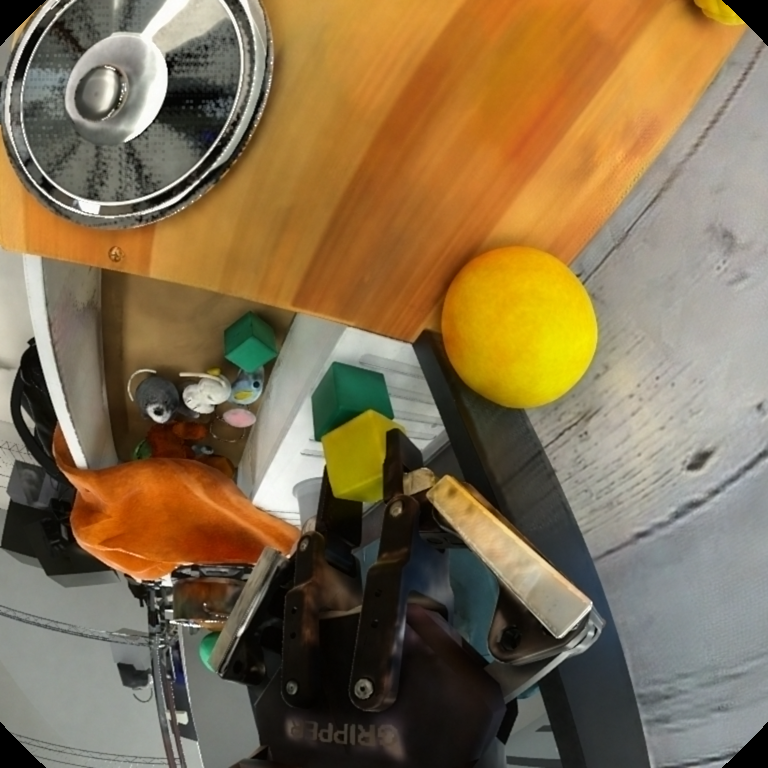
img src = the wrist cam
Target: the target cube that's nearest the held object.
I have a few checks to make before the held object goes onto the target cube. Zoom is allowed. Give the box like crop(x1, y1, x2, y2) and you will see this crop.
crop(250, 340, 450, 540)
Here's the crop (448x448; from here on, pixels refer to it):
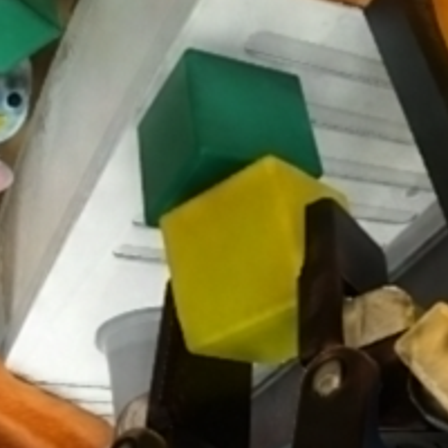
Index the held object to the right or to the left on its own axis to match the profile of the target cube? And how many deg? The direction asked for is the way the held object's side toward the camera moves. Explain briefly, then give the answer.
Across its leading end, its midline runs from (201,233) to (311,173)
Matched to the target cube, that would run from (222,237) to (290,167)
So it's rolled about 24° to the right
Final answer: Left, 24 degrees
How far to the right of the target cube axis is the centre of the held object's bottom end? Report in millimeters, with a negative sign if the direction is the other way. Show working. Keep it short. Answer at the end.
Leading end at (254,204), target cube at (234,204)
Gap along the axis ≈ 2.9 mm
Pushed straight on, it lands at (252,193)
Its miss has a component of 19.6 px to the right
Scale that way ≈ 4.77 px/mm
Offset = 19.6 / 4.77 = 4.1 mm
Final answer: 4.1
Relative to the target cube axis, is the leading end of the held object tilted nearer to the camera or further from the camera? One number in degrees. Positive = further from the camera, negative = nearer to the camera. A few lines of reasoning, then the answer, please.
If it were straight, the held object would be seen about 58° from end-on
It's seen about 64° from end-on
Its rear end leans 64 - 58 = 6° further from the camera, so its leading end points nearer to the camera
Final answer: -6
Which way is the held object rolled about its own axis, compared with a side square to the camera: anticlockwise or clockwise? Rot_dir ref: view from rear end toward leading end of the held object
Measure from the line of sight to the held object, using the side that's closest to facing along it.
Anticlockwise
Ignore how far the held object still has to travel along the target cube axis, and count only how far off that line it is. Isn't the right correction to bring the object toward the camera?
No
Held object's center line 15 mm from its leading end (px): (271,270)
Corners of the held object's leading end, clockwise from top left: (154,216), (269,150), (348,192), (242,248)
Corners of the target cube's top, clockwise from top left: (201,152), (328,174), (260,246), (144,231)
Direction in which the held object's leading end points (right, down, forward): [-0.25, -0.80, 0.54]
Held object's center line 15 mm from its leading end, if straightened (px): (267,267)
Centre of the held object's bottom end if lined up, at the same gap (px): (236,215)
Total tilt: 6 degrees
